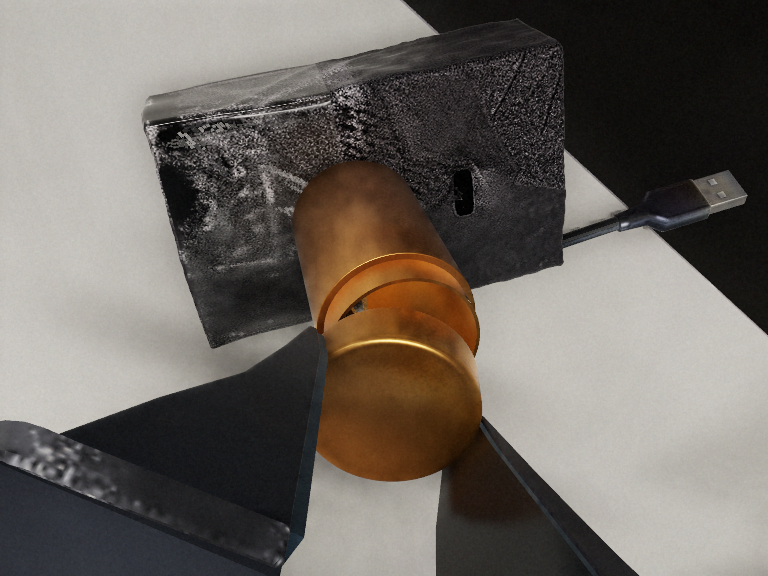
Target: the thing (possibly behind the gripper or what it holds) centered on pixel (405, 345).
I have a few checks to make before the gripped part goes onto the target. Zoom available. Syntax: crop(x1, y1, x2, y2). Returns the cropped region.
crop(220, 170, 560, 510)
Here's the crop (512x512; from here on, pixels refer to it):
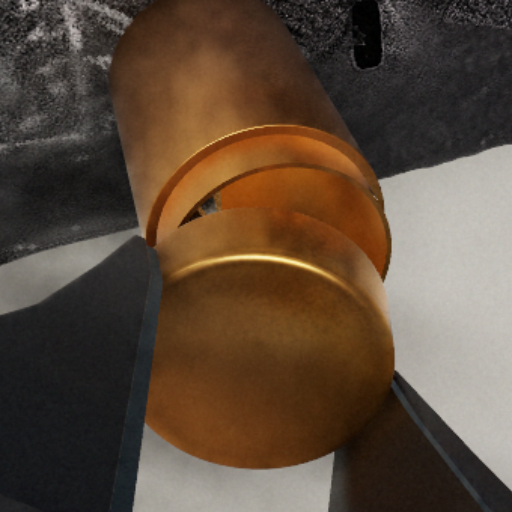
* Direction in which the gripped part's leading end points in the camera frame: [0.03, -0.49, 0.87]
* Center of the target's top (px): [279, 264]

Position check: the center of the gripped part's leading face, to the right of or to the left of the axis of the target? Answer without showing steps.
Left

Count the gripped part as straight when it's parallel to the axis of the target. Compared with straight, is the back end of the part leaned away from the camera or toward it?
Toward the camera

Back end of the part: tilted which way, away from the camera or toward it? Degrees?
Toward the camera, 5°
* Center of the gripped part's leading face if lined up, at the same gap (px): [289, 289]
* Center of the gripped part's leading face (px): [257, 318]

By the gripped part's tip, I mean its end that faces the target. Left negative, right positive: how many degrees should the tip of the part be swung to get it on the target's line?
-12°

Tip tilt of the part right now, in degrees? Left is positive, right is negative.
-12°
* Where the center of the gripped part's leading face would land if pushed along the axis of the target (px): [248, 293]
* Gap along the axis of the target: 5 mm

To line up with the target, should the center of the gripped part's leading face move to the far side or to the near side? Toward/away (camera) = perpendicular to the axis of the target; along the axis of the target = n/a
Near side
